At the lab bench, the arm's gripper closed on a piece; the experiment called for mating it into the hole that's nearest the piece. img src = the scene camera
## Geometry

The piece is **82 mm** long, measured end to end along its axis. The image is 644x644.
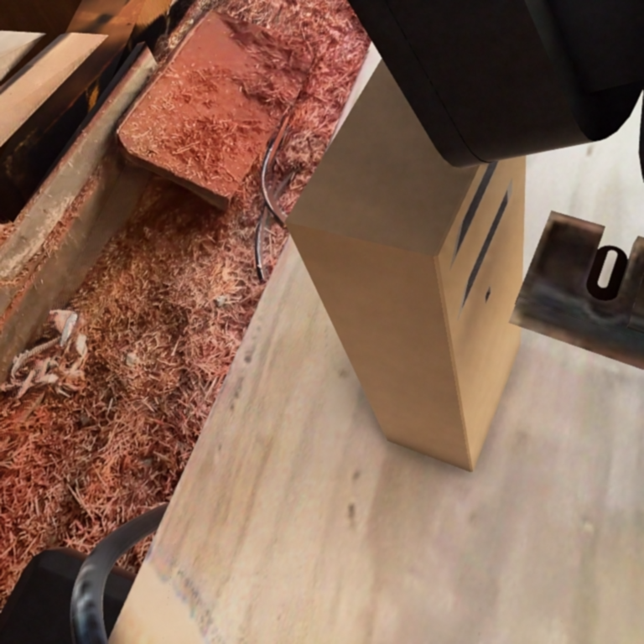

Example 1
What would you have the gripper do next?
Tilt the piece's tail end 6° toward the top of the picture and 8° toward the viewer, pivoting on its leading end. Shift the piece 1.4 mm toward the top of the picture and 2.6 mm toward the viewer. Then push it straight in.
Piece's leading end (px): (530, 264)
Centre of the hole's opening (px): (485, 247)
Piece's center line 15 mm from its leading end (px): (607, 289)
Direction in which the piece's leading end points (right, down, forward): [-0.90, -0.35, 0.27]
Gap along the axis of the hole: 8.8 mm
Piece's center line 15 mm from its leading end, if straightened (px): (610, 282)
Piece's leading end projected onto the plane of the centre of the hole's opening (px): (486, 254)
